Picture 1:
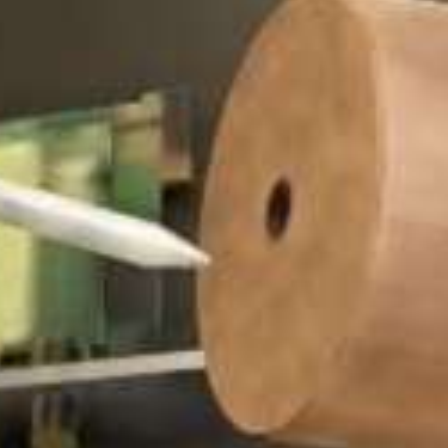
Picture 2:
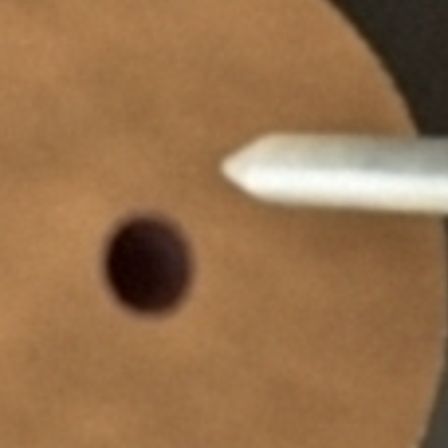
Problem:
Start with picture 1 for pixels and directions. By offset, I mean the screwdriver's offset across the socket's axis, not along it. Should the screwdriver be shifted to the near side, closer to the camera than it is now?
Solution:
Yes
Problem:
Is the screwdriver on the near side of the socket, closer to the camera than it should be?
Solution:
No
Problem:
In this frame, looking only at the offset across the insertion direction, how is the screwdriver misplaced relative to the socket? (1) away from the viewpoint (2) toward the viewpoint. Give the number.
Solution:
1
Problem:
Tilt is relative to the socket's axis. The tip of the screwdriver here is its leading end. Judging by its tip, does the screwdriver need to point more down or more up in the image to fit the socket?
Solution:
up
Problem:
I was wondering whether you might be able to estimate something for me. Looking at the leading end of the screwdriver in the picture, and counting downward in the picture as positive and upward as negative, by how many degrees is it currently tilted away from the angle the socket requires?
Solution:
+8.0°
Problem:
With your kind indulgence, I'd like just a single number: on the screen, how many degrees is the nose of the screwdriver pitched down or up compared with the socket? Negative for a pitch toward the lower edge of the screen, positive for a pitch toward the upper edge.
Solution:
-8.0°
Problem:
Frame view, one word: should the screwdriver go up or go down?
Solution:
up
